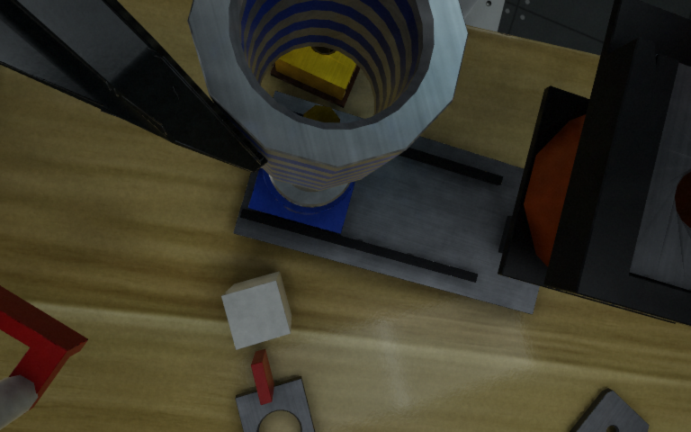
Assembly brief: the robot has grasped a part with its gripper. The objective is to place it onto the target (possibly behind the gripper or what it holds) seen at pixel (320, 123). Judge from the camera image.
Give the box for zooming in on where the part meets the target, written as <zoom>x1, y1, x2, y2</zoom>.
<zoom>140, 0, 390, 250</zoom>
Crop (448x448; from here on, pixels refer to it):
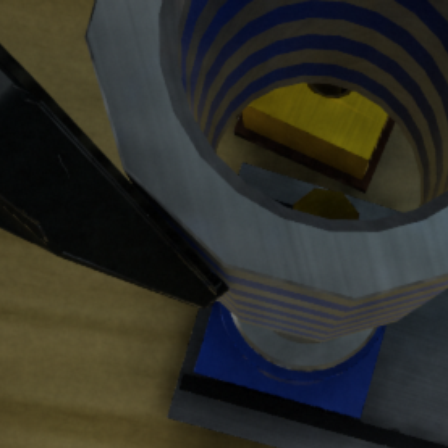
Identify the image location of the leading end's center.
(317, 188)
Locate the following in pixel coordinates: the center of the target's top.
(324, 221)
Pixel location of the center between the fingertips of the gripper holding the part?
(364, 142)
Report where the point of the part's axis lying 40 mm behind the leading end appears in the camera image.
(345, 68)
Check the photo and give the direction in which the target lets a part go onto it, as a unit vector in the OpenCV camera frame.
[-0.12, 0.02, 0.99]
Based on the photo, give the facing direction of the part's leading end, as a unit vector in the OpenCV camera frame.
[-0.14, 0.03, 0.99]
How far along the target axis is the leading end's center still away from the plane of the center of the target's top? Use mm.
Can't tell exactly from nearly end-on: about 8 to 22 mm. A side view would settle it.
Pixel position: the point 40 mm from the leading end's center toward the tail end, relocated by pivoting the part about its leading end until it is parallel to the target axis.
(337, 68)
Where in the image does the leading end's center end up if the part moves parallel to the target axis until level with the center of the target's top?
(314, 209)
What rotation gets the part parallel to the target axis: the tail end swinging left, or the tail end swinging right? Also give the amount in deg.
left, 1 degree
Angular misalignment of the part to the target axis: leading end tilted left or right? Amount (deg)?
left, 1 degree
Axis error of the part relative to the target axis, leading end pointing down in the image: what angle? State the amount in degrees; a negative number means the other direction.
0
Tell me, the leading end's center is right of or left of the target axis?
left
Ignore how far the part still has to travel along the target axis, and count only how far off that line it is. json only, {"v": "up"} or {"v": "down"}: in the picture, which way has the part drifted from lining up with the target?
{"v": "up"}
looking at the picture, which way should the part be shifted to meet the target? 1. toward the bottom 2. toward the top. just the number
1
